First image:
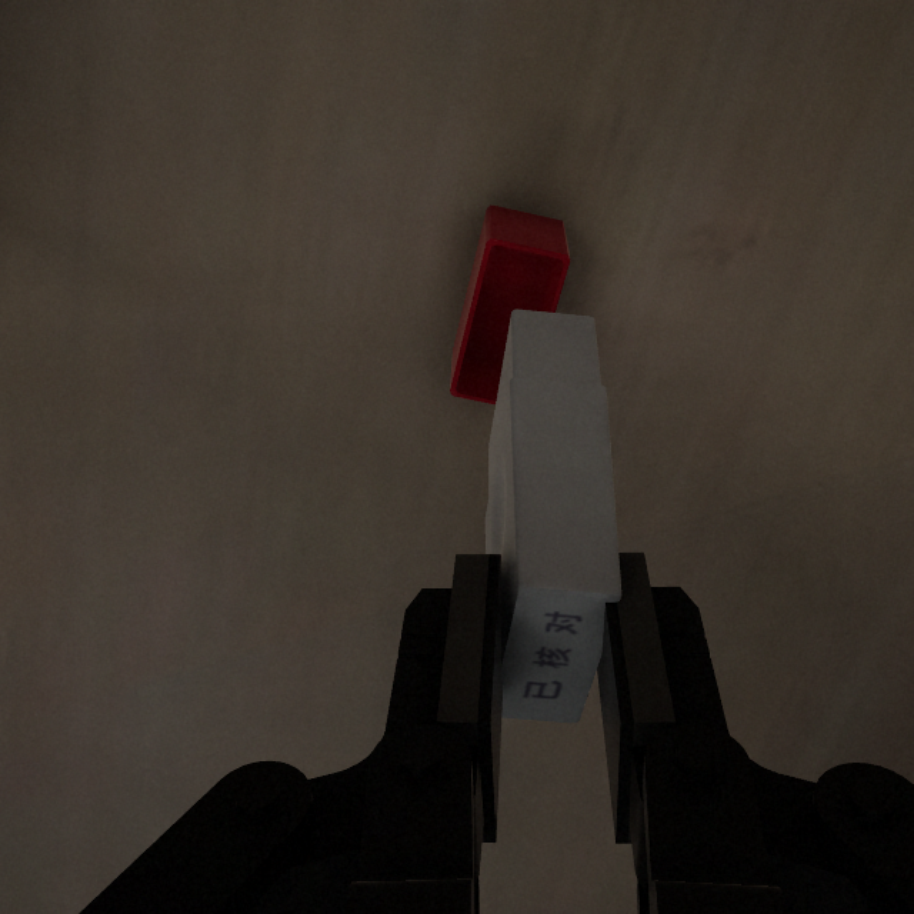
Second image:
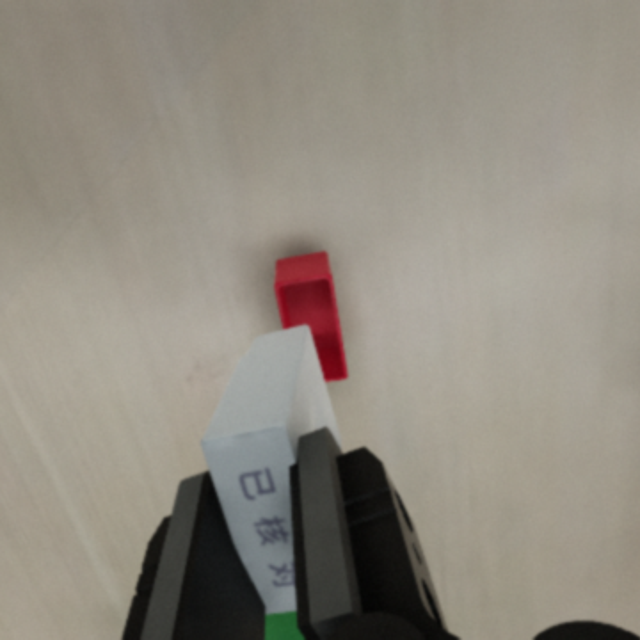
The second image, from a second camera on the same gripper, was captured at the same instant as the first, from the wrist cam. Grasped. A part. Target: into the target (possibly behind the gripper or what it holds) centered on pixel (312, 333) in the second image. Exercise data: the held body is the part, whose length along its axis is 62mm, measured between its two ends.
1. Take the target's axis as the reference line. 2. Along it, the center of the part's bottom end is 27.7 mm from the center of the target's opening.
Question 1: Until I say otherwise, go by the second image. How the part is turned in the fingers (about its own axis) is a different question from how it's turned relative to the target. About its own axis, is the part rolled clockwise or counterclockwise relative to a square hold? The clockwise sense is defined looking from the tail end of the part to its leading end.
clockwise
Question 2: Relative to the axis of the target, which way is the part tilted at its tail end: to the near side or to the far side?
near side
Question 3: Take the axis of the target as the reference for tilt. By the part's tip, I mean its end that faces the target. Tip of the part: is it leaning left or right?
Right.
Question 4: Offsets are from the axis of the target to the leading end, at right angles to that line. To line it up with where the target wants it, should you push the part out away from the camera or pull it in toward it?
Pull in
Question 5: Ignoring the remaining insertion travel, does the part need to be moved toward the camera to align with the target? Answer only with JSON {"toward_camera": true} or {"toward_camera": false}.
{"toward_camera": true}
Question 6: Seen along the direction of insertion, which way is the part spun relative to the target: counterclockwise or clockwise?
It's spun counterclockwise.
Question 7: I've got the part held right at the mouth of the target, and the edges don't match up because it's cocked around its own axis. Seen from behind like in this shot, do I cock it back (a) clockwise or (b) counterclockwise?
a
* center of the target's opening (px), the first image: (508, 328)
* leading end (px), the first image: (538, 385)
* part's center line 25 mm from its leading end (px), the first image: (543, 481)
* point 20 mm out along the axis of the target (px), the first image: (509, 371)
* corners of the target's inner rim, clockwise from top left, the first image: (490, 243), (566, 259), (523, 407), (453, 393)
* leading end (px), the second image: (298, 390)
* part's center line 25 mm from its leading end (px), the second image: (290, 429)
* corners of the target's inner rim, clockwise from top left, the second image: (276, 286), (329, 277), (345, 377), (296, 383)
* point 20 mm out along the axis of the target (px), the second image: (314, 365)
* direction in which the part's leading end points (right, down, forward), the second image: [0.19, -0.23, 0.95]
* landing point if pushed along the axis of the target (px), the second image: (297, 341)
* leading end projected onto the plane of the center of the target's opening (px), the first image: (533, 324)
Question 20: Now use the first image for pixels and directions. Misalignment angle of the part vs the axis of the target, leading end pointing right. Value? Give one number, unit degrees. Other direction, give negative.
1
